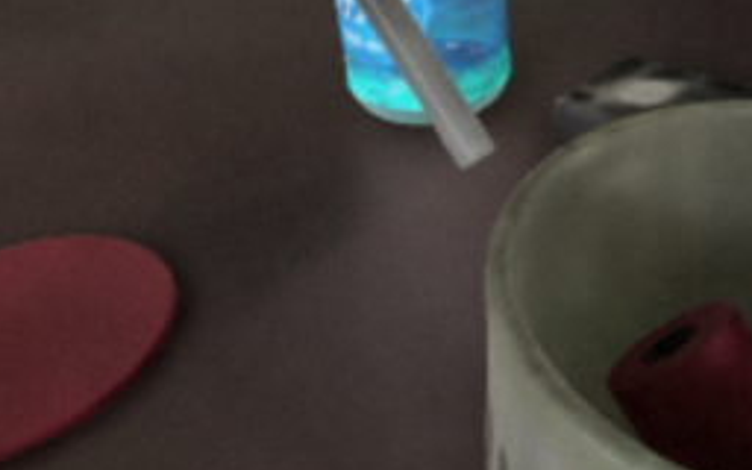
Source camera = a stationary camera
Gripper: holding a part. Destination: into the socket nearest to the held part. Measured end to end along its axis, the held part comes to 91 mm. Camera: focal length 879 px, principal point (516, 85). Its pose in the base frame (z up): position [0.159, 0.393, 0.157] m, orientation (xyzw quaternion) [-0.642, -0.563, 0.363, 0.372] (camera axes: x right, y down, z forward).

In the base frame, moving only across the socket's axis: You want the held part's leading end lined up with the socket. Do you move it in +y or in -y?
+y
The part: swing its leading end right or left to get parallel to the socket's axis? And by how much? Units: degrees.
0.5° right
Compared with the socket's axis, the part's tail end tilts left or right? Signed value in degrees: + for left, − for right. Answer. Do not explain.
-0.5
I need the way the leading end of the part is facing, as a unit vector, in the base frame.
[0.49, 0.45, -0.75]
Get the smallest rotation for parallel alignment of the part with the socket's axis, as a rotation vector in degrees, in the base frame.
[0, 0, 0]
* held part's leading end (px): (479, 160)
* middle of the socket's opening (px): (669, 343)
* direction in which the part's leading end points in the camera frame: [0.53, 0.84, -0.06]
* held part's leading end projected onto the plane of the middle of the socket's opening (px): (618, 378)
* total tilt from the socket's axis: 0.6°
